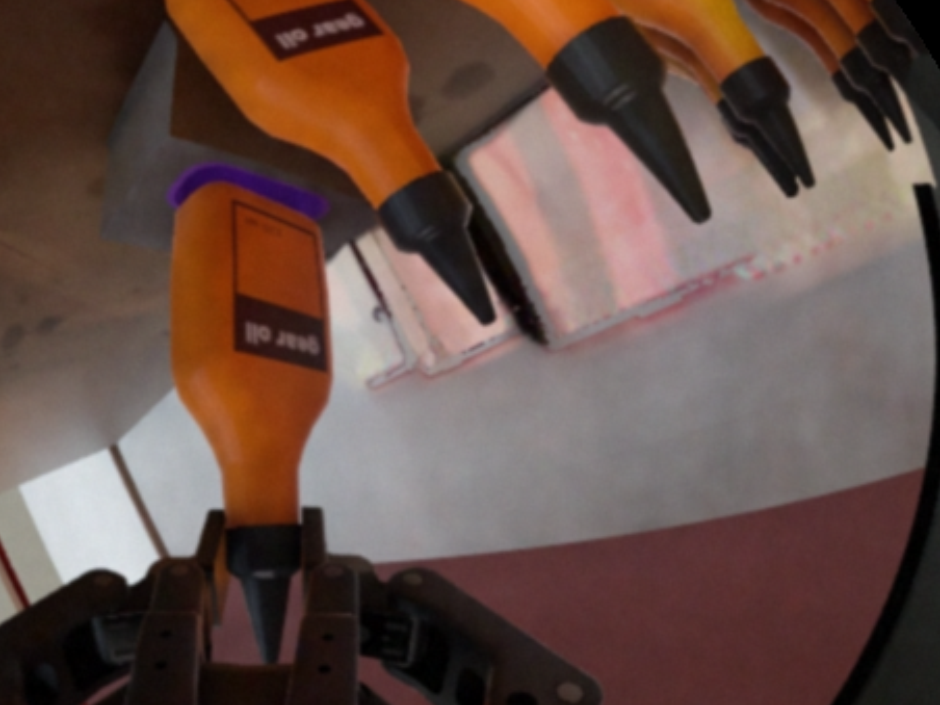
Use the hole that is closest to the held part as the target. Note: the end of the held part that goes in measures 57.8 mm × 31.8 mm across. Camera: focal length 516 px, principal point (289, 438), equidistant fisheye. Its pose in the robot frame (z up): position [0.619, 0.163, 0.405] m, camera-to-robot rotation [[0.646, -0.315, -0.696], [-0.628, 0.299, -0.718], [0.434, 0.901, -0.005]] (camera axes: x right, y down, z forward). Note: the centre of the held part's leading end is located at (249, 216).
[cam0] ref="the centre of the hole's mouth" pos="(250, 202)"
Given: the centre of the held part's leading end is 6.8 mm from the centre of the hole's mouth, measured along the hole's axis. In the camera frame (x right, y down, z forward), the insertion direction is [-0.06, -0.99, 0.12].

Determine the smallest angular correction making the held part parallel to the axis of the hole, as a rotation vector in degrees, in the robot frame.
[4, -4, 2]
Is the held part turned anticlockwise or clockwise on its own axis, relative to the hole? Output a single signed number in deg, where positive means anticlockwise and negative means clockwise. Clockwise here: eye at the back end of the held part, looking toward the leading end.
-4
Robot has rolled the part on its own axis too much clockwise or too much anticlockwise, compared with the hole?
clockwise
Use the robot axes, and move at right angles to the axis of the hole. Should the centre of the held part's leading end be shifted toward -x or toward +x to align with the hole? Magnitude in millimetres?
0.4 mm +x
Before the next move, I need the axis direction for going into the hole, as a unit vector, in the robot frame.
[0.19, -0.34, -0.92]
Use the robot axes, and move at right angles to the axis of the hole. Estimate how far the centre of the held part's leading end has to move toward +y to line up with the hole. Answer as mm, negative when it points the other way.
-0.1
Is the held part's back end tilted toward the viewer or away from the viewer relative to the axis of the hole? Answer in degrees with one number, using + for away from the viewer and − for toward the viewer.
-6
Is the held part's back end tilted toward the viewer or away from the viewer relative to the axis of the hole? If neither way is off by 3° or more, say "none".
toward
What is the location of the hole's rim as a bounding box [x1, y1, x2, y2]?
[173, 166, 322, 232]
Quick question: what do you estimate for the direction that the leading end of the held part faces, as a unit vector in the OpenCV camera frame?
[-0.06, -0.98, 0.21]
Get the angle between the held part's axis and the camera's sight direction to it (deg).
53
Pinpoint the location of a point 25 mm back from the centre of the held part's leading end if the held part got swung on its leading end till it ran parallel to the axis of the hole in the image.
(252, 273)
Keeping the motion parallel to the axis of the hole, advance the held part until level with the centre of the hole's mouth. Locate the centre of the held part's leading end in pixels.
(249, 202)
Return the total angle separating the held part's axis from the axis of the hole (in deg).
6
